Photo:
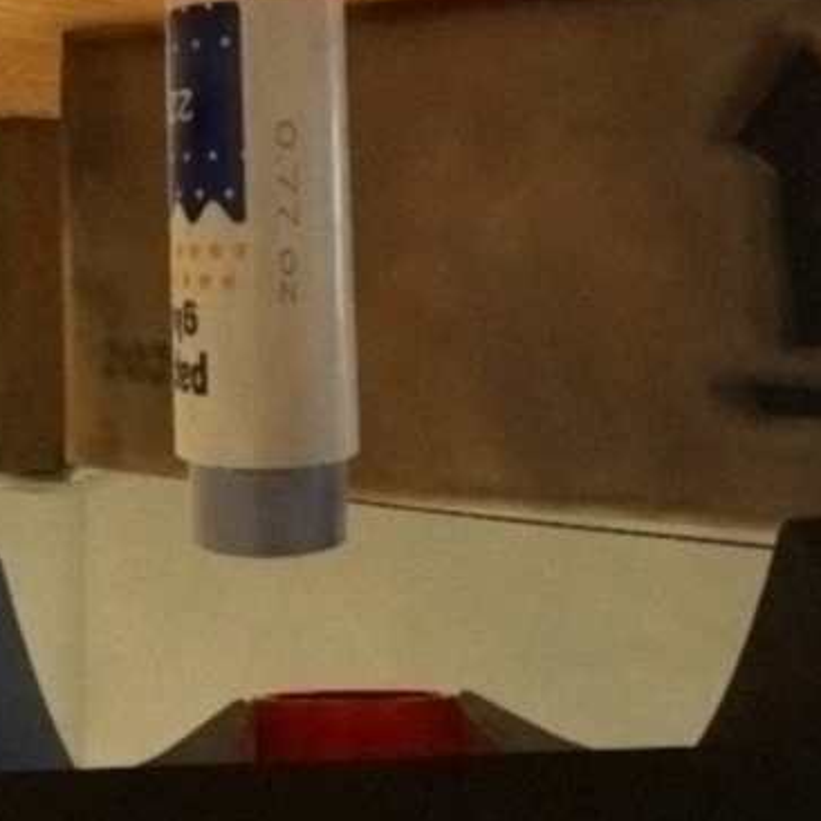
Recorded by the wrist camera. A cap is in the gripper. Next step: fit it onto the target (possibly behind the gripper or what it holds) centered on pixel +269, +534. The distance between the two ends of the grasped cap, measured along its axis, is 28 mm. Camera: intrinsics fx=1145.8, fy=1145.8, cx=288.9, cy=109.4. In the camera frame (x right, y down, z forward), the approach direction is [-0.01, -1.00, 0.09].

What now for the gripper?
Tilt the cap's back end 19 deg further from the camera, pivoting on its leading end. Move the cap 10.9 mm to the left and 6.5 mm further from the camera. Then push it straight on.
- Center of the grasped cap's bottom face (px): (352,695)
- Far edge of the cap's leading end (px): (349,690)
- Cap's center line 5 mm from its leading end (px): (353,738)
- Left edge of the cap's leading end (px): (249,696)
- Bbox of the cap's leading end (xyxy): [249, 690, 455, 701]
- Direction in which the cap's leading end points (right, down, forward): [-0.01, -0.91, 0.41]
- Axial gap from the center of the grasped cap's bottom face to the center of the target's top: 18.7 mm
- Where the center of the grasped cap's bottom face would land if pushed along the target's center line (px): (350,547)
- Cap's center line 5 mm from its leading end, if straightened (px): (353,735)
